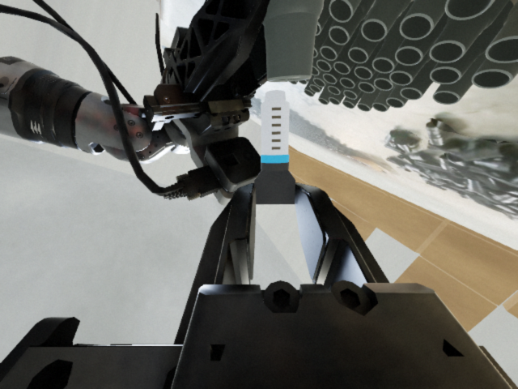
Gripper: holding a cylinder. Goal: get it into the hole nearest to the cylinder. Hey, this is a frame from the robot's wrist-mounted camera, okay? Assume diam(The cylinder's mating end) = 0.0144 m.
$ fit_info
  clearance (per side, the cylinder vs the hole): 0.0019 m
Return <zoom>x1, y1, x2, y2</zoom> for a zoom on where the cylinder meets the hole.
<zoom>210, 70, 350, 210</zoom>
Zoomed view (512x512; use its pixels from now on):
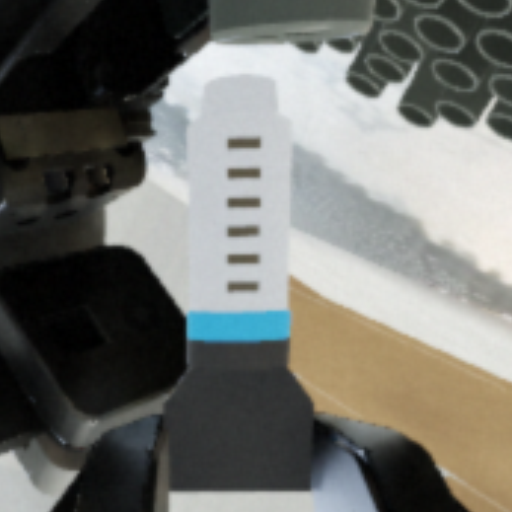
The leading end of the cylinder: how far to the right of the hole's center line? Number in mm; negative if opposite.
-6.6
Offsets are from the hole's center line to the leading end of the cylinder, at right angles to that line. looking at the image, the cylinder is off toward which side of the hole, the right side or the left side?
the left side
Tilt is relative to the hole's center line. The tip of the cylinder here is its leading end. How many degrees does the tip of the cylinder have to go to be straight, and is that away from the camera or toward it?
14°, toward the camera
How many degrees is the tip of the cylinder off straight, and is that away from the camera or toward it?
14°, away from the camera
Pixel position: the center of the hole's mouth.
(289, 37)
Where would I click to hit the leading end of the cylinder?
(240, 85)
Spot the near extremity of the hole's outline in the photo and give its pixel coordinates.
(292, 30)
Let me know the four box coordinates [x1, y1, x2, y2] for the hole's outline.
[220, 28, 361, 44]
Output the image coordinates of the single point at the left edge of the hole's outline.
(219, 42)
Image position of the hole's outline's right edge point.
(361, 32)
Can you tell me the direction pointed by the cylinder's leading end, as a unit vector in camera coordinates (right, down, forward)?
[-0.02, -0.96, -0.26]
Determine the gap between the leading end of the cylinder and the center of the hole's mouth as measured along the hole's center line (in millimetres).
5.2
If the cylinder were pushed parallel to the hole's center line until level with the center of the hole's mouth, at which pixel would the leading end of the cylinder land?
(239, 40)
